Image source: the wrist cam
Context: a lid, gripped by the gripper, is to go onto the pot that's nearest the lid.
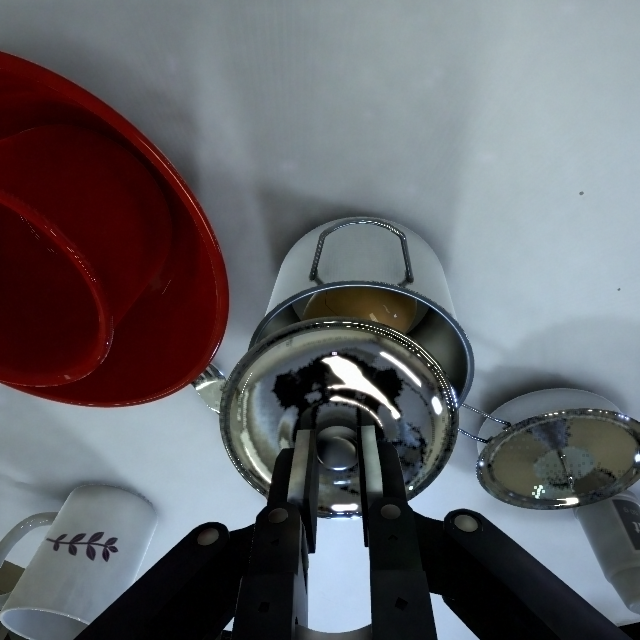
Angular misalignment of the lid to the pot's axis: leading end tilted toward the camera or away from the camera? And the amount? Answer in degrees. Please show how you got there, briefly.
If it were straight, the lid would be seen about 50° from end-on
It's seen about 35° from end-on
Its tail end leans 50 - 35 = 15° toward the camera, so its leading end points away from the camera
So: 15° away
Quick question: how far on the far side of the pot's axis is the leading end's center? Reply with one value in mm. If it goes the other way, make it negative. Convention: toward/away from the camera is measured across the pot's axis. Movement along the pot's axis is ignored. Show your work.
Leading end at (337, 427), pot at (357, 376)
Gap along the axis ≈ 21.0 mm
Pushed straight on, it lands at (340, 389)
Its miss has a component of 13.8 px away from the camera
Scale that way ≈ 1.67 px/mm
Offset = 13.8 / 1.67 = 8.3 mm
So: 8.3
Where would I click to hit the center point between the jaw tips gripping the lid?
(337, 446)
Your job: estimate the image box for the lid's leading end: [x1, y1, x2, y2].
[219, 316, 458, 518]
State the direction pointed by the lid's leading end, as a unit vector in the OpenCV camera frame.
[0.04, -0.36, 0.93]
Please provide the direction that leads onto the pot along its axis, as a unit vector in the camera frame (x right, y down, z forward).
[0.09, -0.59, 0.80]
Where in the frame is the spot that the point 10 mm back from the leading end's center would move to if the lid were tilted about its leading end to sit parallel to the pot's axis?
(336, 448)
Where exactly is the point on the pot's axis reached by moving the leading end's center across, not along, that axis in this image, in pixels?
(356, 414)
